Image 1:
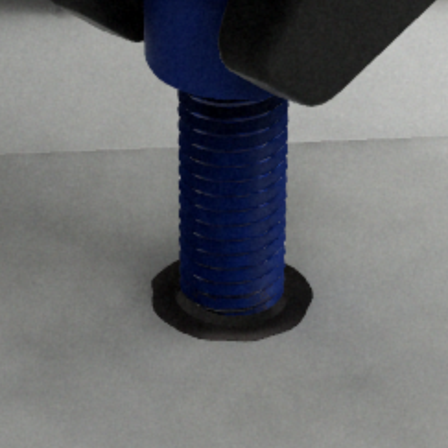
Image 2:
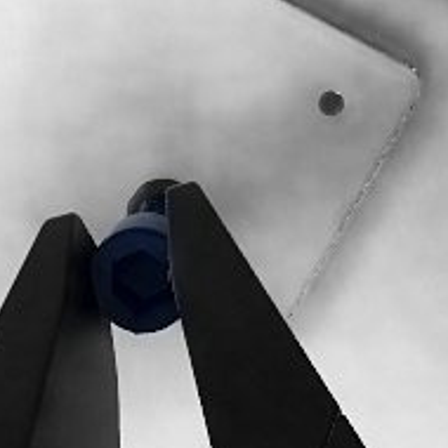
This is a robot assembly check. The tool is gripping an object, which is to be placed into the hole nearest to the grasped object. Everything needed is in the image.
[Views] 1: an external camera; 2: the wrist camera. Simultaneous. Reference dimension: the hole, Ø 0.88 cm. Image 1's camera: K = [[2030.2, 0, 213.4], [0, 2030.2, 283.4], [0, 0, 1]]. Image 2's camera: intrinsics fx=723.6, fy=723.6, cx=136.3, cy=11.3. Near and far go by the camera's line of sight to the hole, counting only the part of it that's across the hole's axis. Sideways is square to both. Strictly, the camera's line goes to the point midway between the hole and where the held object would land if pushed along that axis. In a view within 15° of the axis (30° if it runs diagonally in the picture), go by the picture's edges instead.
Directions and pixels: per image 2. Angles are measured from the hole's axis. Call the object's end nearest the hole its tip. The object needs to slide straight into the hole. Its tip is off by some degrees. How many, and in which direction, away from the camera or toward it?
2 degrees, away from the camera.
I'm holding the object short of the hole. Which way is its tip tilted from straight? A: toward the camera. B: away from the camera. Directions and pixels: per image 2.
B
